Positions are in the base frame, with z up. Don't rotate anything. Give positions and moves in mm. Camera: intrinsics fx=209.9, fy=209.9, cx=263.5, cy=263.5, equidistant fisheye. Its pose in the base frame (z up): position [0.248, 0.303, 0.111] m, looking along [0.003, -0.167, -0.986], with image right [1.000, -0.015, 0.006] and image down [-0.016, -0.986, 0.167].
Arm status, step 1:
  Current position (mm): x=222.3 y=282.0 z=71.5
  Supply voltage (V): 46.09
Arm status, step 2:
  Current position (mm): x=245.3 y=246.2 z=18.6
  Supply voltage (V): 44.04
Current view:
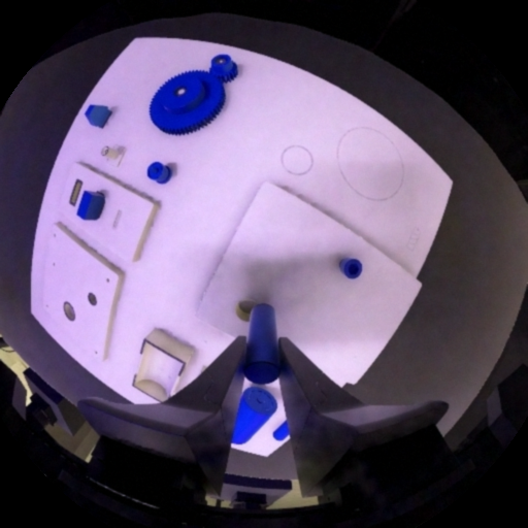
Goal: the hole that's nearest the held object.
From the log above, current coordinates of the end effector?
x=245.3 y=246.2 z=18.6
